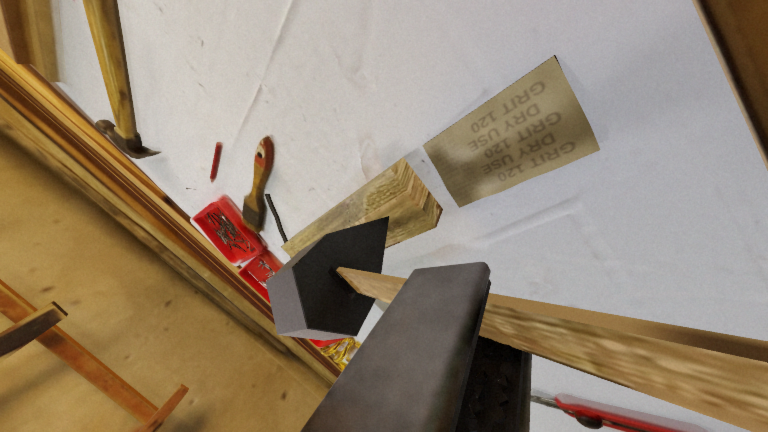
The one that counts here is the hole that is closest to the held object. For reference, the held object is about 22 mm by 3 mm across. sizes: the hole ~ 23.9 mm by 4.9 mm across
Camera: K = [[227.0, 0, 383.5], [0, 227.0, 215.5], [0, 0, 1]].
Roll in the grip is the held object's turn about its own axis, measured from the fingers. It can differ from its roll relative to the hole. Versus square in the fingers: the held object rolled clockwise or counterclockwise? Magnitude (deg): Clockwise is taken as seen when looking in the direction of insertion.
8° counterclockwise
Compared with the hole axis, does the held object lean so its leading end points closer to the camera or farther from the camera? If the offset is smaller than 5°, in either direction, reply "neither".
farther
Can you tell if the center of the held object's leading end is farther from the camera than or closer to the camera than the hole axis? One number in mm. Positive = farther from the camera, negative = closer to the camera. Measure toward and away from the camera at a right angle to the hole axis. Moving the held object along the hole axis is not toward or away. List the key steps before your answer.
Leading end at [348, 279], hole at [341, 282]
Gap along the axis ≈ 6.1 mm
Pushed straight in, it lands at [343, 281]
Its miss has a component of 2.1 px farther from the camera
Scale that way ≈ 1.23 px/mm
Offset = 2.1 / 1.23 = 1.7 mm
Answer: 1.7
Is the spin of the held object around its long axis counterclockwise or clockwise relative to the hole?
counterclockwise
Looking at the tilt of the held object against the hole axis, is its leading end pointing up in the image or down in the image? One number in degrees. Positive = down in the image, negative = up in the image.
-15
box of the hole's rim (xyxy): [327, 267, 354, 297]
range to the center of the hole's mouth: 16.0 cm
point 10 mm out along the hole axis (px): [350, 279]
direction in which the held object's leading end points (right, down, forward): [-0.55, 0.12, 0.83]
